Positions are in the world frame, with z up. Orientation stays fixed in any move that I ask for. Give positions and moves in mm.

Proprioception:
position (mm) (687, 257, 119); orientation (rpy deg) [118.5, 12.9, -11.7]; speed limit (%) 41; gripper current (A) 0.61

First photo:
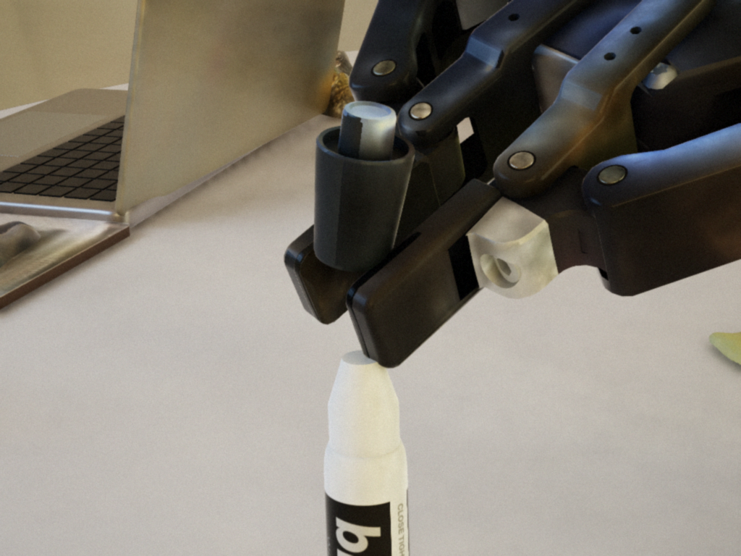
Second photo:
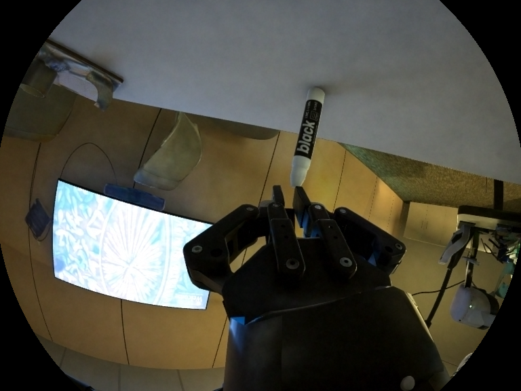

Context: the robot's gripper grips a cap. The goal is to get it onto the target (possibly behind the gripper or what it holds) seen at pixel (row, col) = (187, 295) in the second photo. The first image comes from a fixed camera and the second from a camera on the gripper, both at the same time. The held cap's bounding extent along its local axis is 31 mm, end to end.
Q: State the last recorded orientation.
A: [118.5, 12.9, -11.7]
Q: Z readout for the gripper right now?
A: 119 mm
